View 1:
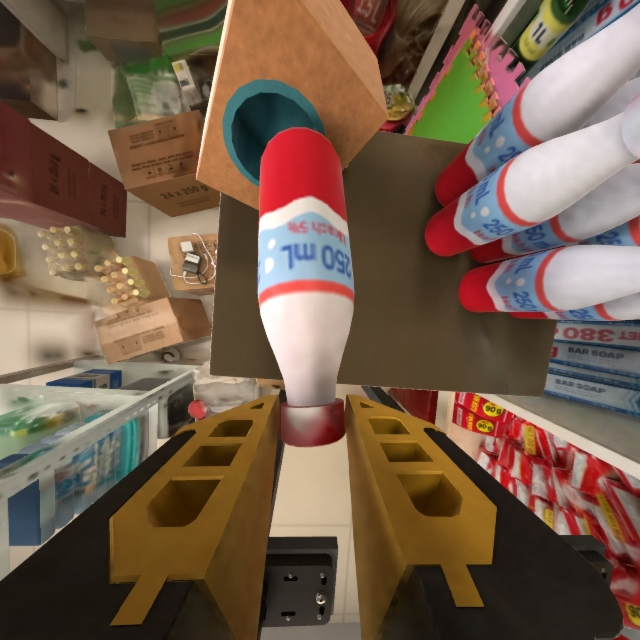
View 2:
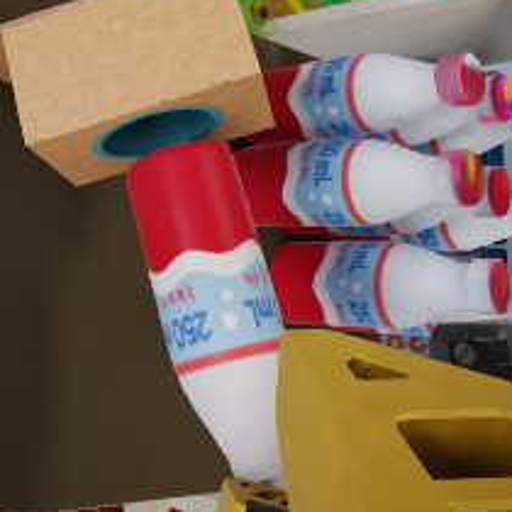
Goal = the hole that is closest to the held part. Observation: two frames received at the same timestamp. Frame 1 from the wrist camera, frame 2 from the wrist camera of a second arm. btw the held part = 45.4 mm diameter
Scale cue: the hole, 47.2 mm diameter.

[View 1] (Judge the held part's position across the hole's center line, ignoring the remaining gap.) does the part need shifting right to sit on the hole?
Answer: no

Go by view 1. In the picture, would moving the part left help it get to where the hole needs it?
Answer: Yes

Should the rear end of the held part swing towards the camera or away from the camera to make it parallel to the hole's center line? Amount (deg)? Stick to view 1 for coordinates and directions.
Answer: 1 deg towards

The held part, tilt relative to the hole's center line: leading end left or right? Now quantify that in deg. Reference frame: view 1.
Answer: 1 deg left

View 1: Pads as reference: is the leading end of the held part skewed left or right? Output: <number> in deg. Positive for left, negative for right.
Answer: 4

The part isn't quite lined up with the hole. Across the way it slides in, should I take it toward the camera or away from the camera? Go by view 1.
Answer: toward

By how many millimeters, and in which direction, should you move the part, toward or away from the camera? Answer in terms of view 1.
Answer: 3.8 mm toward the camera
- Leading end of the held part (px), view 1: [301, 170]
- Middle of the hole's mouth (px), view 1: [277, 150]
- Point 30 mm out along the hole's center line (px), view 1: [276, 192]
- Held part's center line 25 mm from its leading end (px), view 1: [302, 205]
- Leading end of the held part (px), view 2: [176, 157]
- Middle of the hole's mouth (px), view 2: [157, 133]
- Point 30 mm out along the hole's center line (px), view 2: [176, 203]
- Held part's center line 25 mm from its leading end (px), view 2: [192, 214]
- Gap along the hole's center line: 7.8 mm
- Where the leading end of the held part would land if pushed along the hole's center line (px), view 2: [171, 140]
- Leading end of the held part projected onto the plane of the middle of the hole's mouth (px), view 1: [301, 160]
